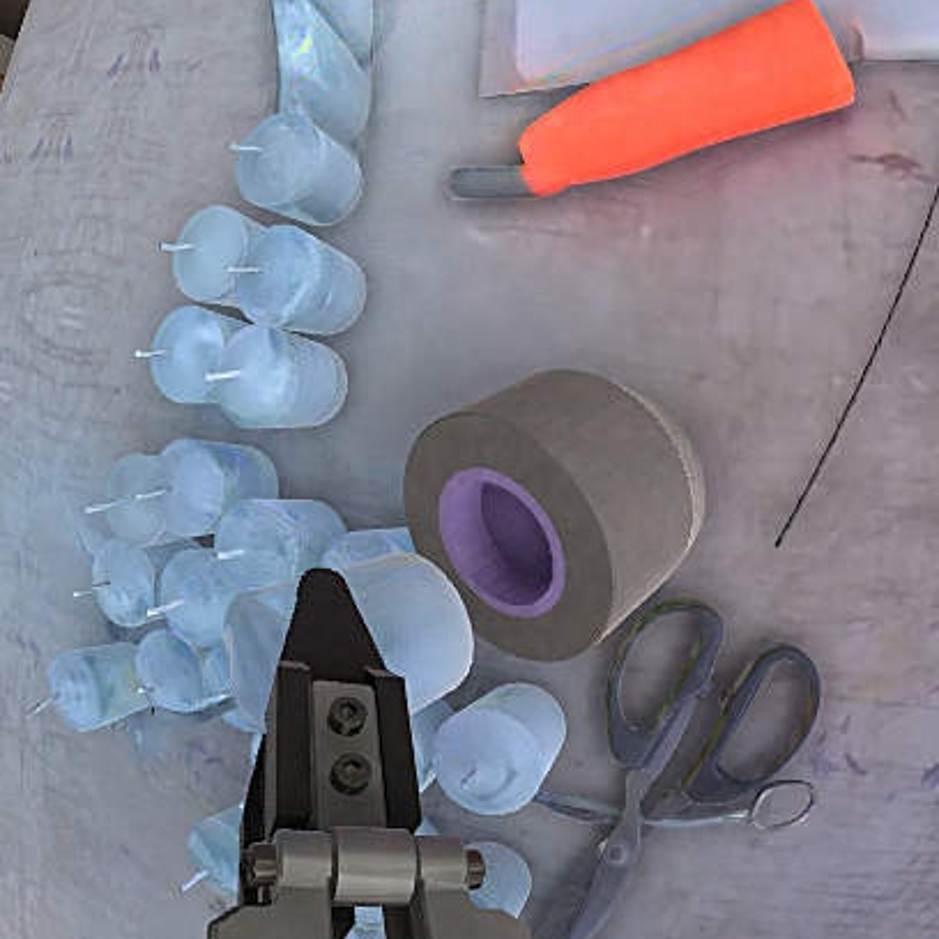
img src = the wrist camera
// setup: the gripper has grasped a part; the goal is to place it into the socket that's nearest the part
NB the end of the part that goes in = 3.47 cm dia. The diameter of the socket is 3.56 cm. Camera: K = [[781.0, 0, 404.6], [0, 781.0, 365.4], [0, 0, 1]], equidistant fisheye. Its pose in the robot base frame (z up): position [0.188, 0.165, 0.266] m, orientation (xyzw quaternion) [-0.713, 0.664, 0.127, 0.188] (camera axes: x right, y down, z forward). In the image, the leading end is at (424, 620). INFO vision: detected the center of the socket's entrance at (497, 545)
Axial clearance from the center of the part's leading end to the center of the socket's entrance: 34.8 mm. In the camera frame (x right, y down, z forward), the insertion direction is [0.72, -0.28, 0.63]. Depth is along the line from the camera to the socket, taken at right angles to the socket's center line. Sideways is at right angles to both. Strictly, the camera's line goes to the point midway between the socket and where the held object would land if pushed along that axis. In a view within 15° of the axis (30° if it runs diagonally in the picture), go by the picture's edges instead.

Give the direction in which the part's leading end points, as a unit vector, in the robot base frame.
[0.23, -0.39, -0.89]
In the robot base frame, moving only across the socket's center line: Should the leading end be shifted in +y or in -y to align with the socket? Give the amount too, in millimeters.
+y, 7.8 mm
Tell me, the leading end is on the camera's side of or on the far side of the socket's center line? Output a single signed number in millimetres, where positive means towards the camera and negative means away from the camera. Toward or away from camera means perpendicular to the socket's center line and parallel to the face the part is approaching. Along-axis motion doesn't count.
6.3
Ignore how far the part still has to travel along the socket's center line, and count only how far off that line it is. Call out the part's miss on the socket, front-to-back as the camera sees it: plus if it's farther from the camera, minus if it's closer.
-6.3 mm
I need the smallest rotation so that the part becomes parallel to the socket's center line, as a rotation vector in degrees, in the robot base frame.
[1, -8, 4]
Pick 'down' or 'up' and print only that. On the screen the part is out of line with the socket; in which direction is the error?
down
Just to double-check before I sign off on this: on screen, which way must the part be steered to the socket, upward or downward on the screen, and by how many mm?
Upward, 5.5 mm
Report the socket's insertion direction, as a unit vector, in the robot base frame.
[0.38, -0.36, -0.85]
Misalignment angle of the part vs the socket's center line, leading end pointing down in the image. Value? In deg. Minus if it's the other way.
8
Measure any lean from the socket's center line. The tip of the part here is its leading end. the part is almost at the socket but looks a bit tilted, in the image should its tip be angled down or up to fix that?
its tip should be angled up.
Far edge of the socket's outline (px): (463, 568)
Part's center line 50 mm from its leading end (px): (227, 699)
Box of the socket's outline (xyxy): [447, 481, 553, 606]
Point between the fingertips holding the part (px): (307, 628)
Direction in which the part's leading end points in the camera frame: [0.76, -0.13, 0.64]
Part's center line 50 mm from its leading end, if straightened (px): (238, 734)
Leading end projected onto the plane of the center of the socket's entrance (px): (523, 554)
